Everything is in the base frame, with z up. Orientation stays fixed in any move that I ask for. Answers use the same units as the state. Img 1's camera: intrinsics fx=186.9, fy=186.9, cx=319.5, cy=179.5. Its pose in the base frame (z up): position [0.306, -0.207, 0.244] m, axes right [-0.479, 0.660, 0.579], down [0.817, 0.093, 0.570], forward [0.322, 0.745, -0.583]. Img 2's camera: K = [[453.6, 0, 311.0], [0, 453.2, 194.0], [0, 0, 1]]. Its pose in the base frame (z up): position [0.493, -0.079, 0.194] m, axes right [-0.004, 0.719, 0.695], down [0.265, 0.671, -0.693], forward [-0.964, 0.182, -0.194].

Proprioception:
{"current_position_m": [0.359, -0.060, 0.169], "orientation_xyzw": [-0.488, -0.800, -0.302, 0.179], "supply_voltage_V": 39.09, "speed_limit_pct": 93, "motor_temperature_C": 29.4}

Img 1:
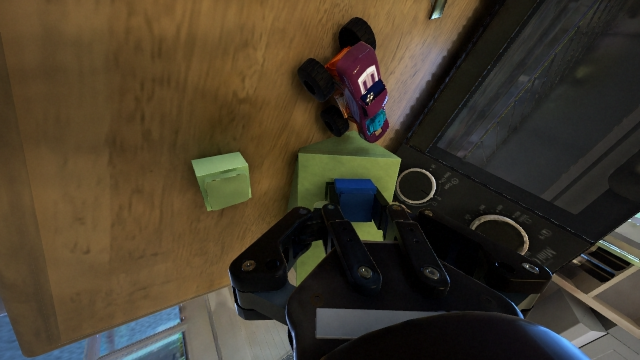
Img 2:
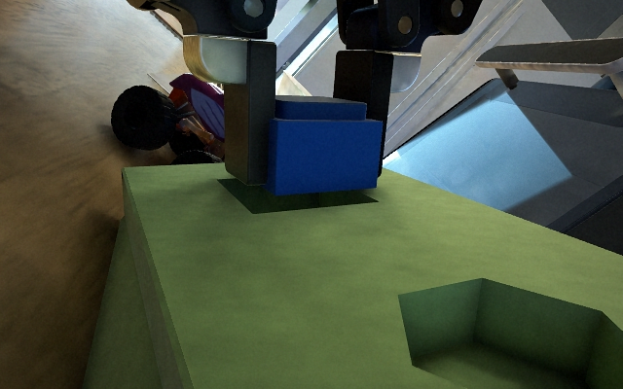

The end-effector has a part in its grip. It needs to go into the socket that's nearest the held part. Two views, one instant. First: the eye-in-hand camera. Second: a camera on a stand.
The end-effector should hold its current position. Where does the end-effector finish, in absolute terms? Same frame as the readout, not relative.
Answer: [0.359, -0.060, 0.169]
